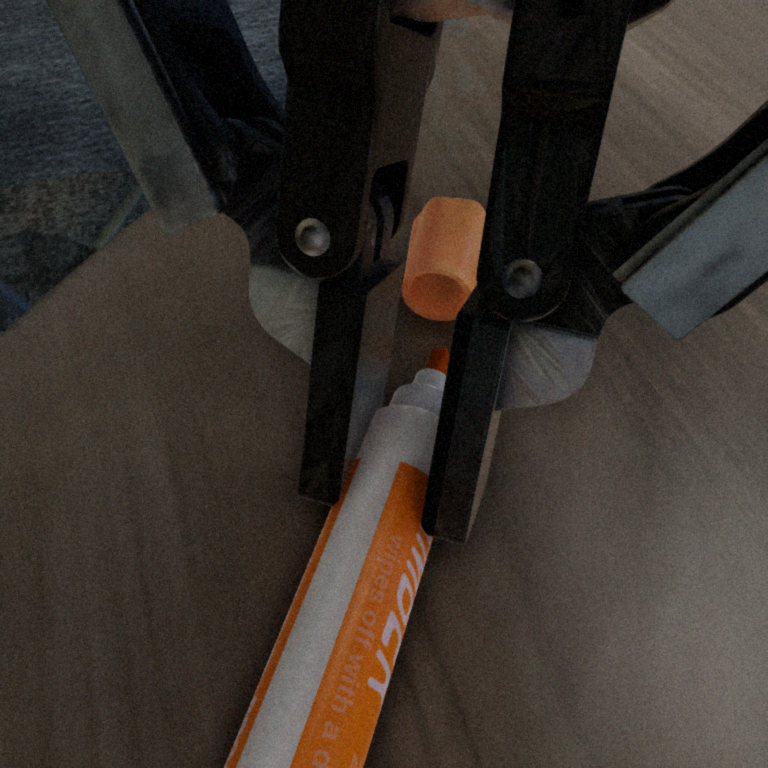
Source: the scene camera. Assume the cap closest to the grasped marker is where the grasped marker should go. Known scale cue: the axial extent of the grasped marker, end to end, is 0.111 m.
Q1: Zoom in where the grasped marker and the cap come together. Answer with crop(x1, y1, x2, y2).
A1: crop(250, 220, 560, 530)
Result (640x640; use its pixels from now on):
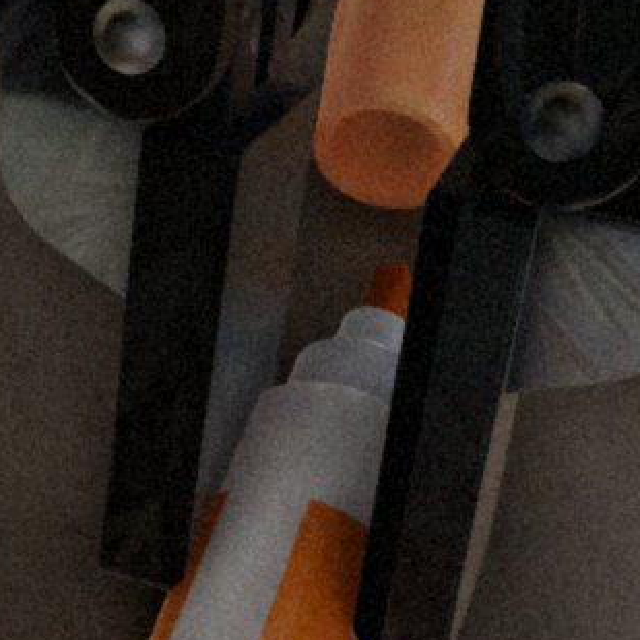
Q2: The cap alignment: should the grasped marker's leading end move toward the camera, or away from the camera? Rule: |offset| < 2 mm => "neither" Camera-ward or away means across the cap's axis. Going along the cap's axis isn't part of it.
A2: away
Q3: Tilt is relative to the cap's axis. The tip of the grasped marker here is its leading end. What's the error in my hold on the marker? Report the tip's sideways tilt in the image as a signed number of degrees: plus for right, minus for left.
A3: 5°
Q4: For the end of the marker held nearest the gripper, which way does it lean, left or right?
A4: left
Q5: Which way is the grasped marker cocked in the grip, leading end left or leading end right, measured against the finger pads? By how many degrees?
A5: 0°
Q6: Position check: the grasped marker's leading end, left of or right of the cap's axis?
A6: right
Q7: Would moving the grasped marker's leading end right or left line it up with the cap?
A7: left
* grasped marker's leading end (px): (397,275)
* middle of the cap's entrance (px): (385,157)
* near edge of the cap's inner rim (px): (395,113)
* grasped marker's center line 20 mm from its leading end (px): (338,442)
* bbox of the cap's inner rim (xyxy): [325, 111, 445, 200]
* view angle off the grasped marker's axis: 51°
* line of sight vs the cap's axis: 46°
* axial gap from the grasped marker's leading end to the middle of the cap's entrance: 18 mm
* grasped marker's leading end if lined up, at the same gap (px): (351,282)
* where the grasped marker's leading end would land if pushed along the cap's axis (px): (428,148)
